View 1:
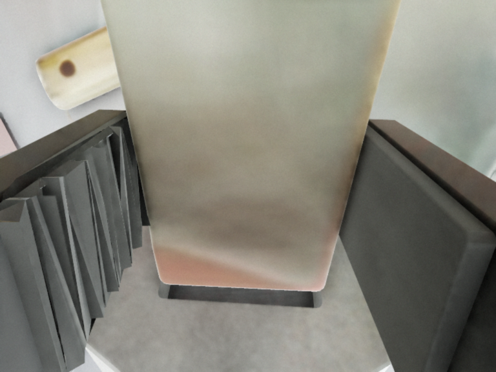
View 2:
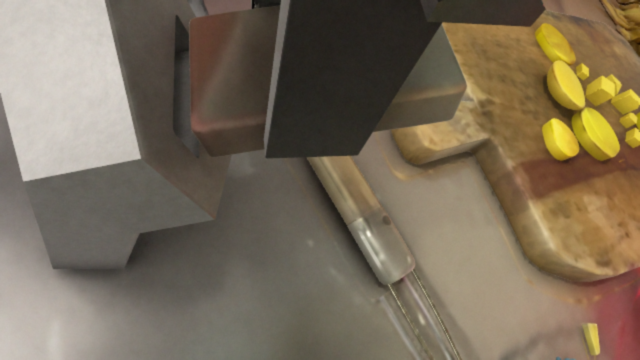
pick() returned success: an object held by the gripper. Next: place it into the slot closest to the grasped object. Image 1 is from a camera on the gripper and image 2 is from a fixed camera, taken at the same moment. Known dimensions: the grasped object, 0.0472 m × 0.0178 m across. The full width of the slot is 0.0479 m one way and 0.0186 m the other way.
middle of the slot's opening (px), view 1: (240, 274)
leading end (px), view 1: (241, 265)
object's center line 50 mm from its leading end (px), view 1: (244, 116)
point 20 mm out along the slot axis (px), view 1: (241, 233)
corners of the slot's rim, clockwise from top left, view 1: (169, 245), (317, 254), (322, 308), (155, 297)
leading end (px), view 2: (196, 86)
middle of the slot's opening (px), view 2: (187, 84)
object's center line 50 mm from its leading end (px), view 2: (344, 63)
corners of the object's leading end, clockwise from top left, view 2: (187, 16), (204, 52), (206, 159), (187, 131)
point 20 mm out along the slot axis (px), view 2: (245, 72)
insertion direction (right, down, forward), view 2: [-0.98, 0.18, 0.07]
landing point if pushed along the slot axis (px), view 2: (189, 88)
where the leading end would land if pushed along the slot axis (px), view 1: (241, 270)
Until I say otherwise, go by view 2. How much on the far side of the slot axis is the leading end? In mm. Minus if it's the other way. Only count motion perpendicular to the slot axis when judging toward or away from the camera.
+1
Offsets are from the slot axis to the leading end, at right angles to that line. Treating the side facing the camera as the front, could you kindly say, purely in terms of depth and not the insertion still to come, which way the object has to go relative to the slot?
Toward the front
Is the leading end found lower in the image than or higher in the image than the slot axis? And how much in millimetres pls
lower, 1 mm
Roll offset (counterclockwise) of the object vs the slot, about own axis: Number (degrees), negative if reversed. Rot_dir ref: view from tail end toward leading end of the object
+0.2
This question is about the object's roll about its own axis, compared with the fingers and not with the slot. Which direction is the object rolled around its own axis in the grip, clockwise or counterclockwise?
clockwise
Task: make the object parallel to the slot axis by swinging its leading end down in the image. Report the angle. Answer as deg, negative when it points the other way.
+2.6
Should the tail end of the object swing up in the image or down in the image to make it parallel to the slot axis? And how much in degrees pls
up, 2.6°
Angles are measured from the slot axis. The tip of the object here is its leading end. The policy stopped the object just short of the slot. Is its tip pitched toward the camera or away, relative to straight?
Its tip is pitched toward the camera.
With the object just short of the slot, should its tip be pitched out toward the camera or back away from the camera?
Back away from the camera
